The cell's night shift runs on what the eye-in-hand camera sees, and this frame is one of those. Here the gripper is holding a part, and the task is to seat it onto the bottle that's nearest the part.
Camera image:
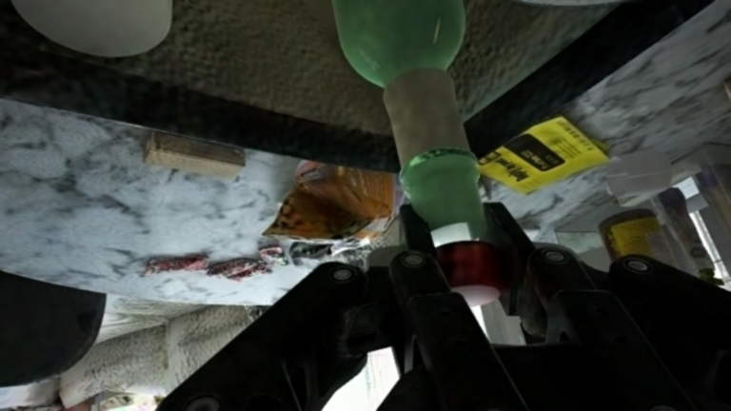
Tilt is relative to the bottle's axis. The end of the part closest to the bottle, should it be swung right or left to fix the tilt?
It should be swung left.

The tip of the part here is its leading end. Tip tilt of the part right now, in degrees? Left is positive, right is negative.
-4°

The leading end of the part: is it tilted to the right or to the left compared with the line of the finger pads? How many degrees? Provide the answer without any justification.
1° left

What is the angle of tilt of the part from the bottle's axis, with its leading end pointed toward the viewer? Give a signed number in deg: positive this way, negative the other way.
-6

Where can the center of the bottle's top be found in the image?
(454,235)

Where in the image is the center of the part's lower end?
(458,256)

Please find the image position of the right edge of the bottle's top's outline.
(488,228)

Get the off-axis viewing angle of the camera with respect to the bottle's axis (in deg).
71

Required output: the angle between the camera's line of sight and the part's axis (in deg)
67

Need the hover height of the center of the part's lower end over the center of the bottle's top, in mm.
7

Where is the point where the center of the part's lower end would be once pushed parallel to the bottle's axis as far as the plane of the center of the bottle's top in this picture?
(453,236)
